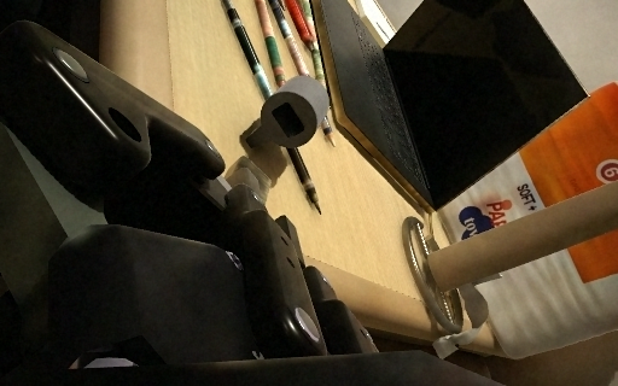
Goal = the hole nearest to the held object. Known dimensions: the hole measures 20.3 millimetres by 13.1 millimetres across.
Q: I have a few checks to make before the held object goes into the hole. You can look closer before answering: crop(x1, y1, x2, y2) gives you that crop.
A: crop(190, 40, 350, 200)
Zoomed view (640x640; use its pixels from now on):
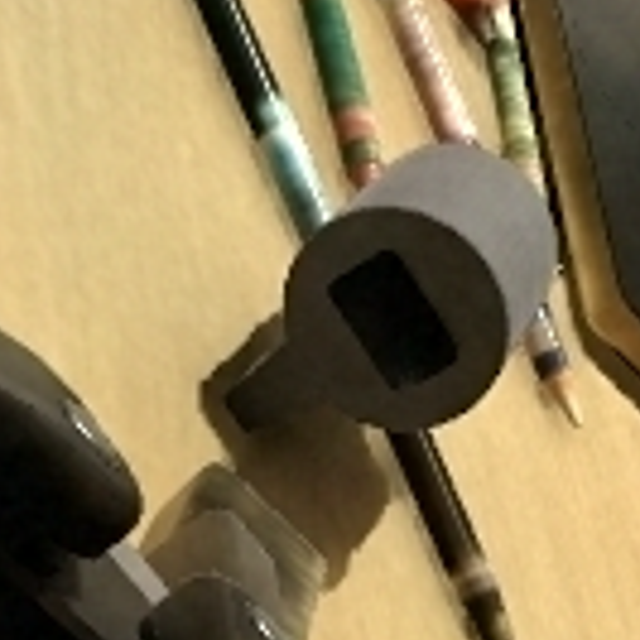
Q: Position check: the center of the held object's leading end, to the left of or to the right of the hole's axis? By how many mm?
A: 3 mm right
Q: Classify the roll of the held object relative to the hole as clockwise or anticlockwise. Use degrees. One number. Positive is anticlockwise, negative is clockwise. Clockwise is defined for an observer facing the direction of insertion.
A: 10.9
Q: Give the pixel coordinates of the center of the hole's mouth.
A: (393, 322)
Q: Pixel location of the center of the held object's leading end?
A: (242, 538)
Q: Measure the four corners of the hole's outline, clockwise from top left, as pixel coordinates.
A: (322, 286), (392, 244), (464, 357), (395, 397)
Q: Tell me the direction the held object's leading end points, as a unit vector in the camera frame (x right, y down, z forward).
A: [0.03, -0.39, 0.92]
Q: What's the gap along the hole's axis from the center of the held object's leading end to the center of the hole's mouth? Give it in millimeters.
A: 81 mm
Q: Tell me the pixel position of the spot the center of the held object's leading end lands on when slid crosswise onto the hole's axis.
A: (220, 535)
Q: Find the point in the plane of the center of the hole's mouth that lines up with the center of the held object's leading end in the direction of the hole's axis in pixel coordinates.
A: (410, 324)
